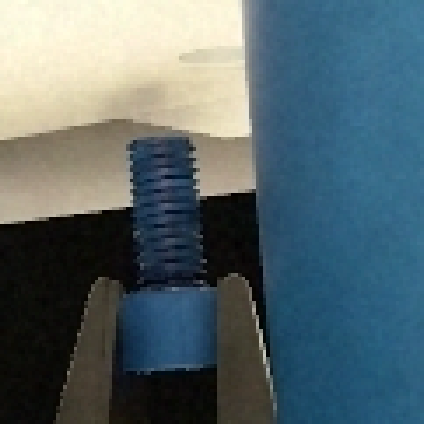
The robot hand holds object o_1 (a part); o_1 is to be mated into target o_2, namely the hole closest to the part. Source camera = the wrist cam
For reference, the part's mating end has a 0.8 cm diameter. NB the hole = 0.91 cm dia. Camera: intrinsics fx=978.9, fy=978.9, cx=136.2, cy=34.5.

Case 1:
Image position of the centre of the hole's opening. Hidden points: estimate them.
(218, 57)

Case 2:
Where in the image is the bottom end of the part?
(161, 143)

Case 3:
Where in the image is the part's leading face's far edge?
(162, 150)

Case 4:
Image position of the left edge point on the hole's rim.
(178, 60)

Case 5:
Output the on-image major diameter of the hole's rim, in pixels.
80 px

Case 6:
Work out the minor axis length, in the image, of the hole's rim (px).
18 px

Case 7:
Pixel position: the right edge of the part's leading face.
(196, 140)

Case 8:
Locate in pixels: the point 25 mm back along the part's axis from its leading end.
(178, 367)

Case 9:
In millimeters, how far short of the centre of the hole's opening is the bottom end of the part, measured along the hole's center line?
8.9 mm

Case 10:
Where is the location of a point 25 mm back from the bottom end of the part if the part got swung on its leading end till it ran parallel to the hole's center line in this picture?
(175, 367)

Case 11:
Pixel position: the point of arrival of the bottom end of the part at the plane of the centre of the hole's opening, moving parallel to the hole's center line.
(156, 70)

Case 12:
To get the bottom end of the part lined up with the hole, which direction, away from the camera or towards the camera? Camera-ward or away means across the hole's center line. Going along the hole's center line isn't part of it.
Towards

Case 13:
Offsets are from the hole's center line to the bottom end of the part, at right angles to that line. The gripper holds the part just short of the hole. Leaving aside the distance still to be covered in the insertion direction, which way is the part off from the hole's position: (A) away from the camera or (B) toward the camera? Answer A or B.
A

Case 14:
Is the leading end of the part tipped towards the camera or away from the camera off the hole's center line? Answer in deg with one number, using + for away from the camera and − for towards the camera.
4
